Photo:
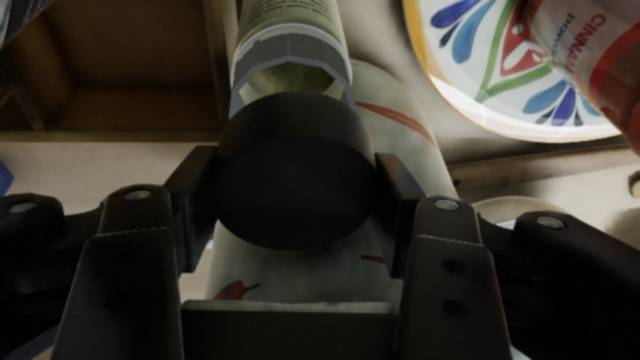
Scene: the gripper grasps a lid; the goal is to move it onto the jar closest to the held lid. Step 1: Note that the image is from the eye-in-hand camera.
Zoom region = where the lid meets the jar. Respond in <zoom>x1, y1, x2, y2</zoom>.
<zoom>200, 0, 440, 240</zoom>
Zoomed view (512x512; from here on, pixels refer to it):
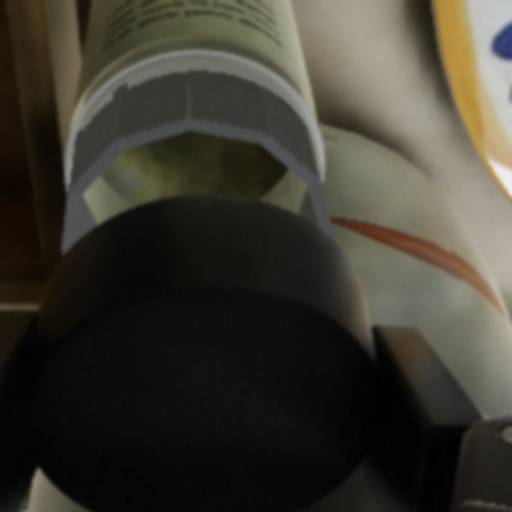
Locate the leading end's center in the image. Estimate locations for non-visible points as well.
(203, 334)
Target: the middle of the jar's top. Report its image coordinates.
(199, 245)
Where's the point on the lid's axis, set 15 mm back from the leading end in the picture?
(205, 405)
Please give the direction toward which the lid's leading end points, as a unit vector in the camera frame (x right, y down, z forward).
[-0.06, -0.70, 0.71]
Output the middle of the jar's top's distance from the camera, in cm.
14.0 cm
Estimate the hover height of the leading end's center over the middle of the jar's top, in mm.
16.9
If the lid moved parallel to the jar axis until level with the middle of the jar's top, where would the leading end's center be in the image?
(201, 267)
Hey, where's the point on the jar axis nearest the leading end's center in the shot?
(201, 312)
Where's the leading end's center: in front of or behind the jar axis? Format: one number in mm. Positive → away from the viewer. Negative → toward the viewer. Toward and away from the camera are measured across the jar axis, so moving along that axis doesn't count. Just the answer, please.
4.3
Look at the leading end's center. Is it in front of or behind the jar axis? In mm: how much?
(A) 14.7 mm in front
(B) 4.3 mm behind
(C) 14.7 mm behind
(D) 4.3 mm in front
B
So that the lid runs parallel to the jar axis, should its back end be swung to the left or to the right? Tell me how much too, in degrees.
0°
